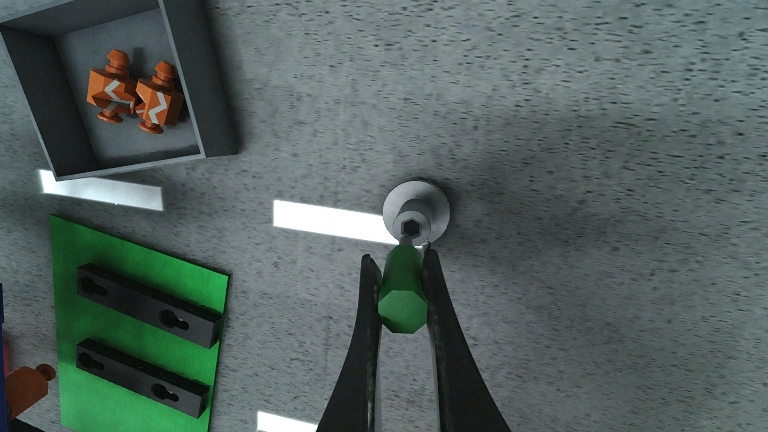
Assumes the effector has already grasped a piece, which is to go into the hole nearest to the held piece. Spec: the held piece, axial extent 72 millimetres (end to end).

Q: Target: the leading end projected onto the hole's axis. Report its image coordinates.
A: [409, 235]

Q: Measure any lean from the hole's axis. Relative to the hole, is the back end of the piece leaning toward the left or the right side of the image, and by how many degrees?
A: Toward the right side, 5 degrees

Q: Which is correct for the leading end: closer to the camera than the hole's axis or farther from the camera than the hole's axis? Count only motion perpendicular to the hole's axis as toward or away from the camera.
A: farther

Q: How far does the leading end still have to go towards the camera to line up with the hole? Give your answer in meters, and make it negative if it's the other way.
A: 0.002

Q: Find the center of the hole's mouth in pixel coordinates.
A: [411, 228]

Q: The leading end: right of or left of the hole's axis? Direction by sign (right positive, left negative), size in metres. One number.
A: -0.001

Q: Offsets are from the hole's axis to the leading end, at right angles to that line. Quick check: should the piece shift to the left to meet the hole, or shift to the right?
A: It should shift to the right.

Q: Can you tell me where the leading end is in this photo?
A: [406, 237]

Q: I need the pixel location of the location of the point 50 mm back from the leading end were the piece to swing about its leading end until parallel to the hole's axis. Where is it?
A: [393, 278]

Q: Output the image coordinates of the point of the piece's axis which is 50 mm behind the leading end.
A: [404, 280]

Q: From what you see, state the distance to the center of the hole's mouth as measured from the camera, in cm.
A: 18.0 cm

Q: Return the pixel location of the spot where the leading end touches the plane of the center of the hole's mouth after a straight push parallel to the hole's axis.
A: [407, 231]
